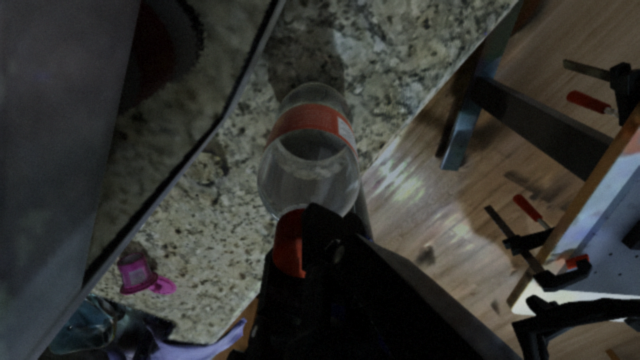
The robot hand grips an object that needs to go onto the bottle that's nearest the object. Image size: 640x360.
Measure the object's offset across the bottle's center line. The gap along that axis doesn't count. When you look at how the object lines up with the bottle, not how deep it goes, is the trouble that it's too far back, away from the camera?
No
